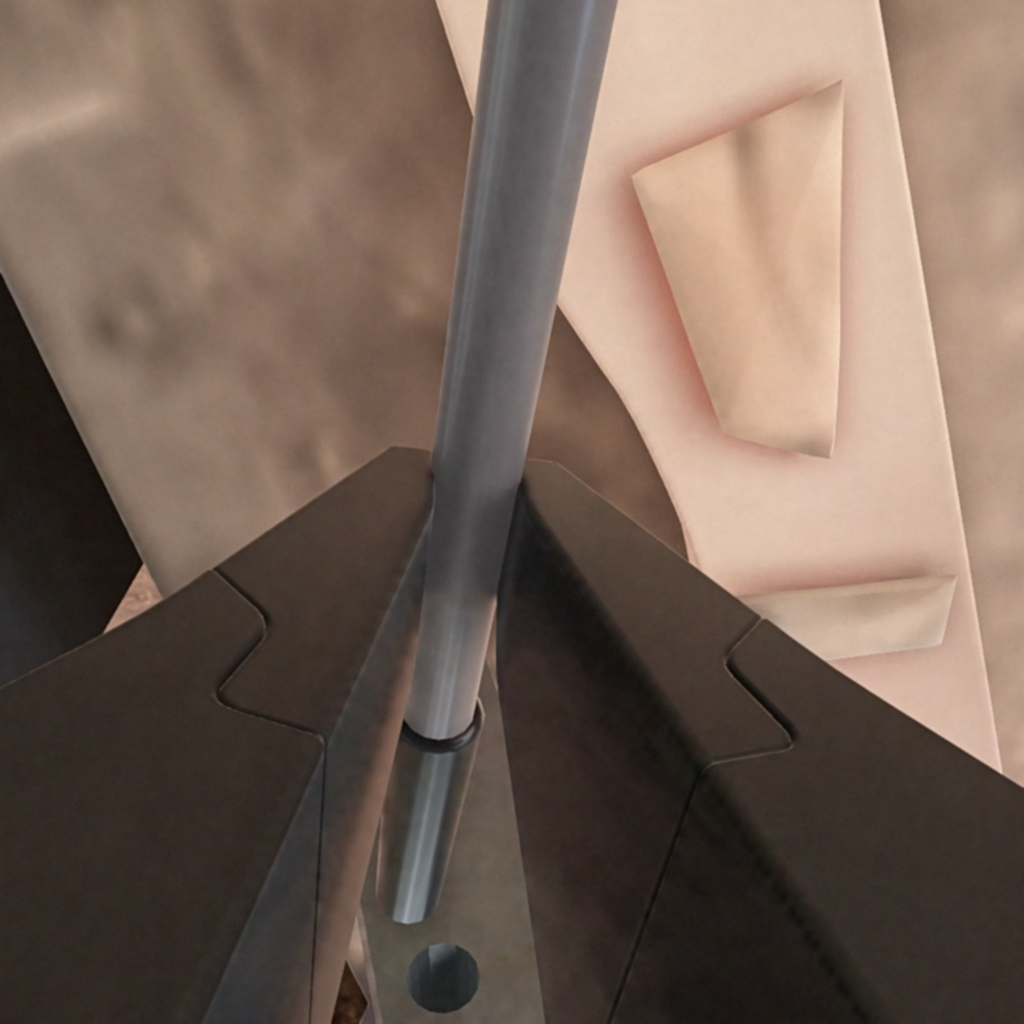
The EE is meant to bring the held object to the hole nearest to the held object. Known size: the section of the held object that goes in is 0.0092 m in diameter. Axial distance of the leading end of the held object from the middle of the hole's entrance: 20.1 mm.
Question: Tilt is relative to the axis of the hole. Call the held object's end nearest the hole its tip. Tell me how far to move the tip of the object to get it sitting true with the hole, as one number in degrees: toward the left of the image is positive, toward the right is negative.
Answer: -6°

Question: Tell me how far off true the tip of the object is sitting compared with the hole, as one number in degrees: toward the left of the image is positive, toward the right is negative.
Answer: 6°

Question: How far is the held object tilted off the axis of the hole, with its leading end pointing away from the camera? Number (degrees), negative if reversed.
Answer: 6

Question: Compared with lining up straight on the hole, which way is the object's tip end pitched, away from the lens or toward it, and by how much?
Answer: Away from the lens, 6°

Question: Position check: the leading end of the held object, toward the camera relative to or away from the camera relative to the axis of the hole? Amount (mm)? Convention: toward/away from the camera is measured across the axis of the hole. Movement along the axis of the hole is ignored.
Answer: away, 1.1 mm

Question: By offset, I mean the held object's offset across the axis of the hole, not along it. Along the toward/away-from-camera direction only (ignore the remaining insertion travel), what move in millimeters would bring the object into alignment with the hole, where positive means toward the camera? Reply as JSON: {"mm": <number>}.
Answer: {"mm": 1.1}

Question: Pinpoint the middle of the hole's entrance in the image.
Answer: (443, 977)

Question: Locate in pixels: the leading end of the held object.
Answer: (407, 897)

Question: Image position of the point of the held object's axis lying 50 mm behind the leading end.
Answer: (444, 671)

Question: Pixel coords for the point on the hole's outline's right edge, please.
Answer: (479, 973)

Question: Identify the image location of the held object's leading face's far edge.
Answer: (406, 867)

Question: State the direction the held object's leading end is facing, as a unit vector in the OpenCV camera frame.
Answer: [-0.14, 0.69, 0.71]

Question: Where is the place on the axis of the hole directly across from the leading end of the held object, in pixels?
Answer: (439, 902)

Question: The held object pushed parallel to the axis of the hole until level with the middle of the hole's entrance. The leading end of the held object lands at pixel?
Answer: (413, 973)
